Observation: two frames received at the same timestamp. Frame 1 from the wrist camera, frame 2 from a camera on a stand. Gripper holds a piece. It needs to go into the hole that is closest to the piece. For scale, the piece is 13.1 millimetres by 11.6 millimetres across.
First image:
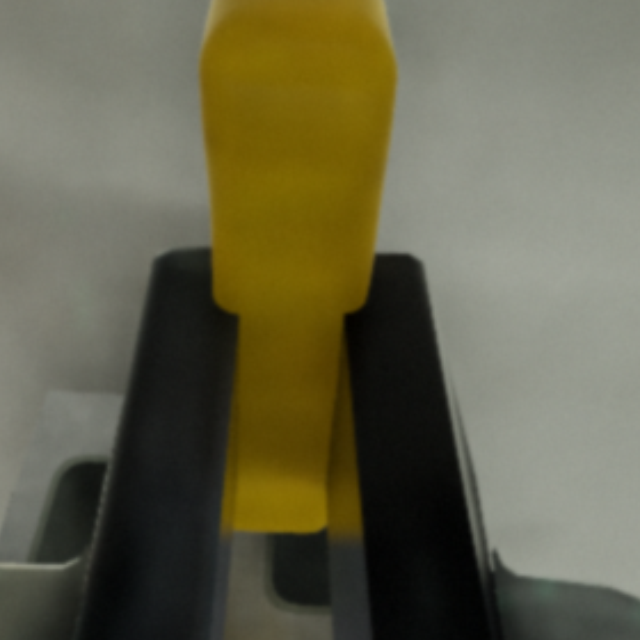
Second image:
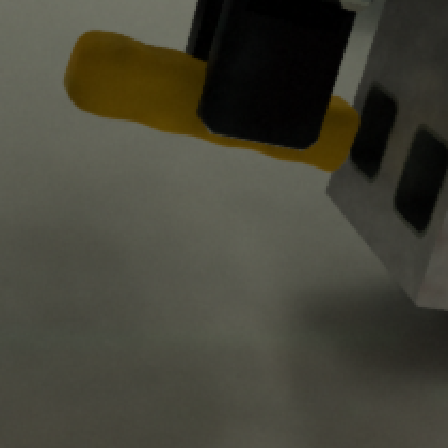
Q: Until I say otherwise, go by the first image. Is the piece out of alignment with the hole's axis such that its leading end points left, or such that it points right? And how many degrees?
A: Right, 0.5°
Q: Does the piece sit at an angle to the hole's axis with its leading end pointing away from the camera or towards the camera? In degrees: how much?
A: Away, 4.0°
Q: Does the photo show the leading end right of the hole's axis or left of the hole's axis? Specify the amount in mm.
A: Left, 7 mm
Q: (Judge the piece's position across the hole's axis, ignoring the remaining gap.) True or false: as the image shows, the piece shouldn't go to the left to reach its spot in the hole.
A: True
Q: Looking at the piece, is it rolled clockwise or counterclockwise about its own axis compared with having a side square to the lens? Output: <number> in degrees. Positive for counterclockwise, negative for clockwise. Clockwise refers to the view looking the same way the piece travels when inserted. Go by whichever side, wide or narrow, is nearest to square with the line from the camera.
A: -0.9
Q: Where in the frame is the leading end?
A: (275, 487)
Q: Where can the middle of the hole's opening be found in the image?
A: (342, 536)
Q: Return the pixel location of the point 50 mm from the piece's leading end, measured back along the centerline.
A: (295, 27)
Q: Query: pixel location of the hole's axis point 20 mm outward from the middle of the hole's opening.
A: (361, 412)
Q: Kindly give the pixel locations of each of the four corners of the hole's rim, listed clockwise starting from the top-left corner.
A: (277, 471), (404, 478), (416, 612), (270, 603)
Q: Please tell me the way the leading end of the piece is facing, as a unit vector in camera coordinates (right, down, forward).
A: [-0.03, 0.73, 0.68]
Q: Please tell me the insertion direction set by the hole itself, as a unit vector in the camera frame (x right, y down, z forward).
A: [-0.05, 0.78, 0.63]
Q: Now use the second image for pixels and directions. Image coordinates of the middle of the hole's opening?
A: (372, 131)
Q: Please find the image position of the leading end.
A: (346, 136)
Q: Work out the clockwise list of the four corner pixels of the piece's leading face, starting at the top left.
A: (348, 99), (367, 117), (345, 175), (327, 155)
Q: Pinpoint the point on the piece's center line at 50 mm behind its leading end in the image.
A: (85, 67)
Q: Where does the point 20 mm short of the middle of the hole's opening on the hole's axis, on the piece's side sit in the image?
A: (276, 113)
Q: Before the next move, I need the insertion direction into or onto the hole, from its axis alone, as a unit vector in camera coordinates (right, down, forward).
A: [0.91, 0.17, 0.38]
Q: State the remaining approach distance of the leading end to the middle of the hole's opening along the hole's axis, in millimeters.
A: 8 mm
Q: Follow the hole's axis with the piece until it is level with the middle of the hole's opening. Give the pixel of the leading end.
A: (386, 144)
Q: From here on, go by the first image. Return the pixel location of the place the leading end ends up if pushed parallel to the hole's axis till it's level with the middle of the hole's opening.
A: (272, 533)
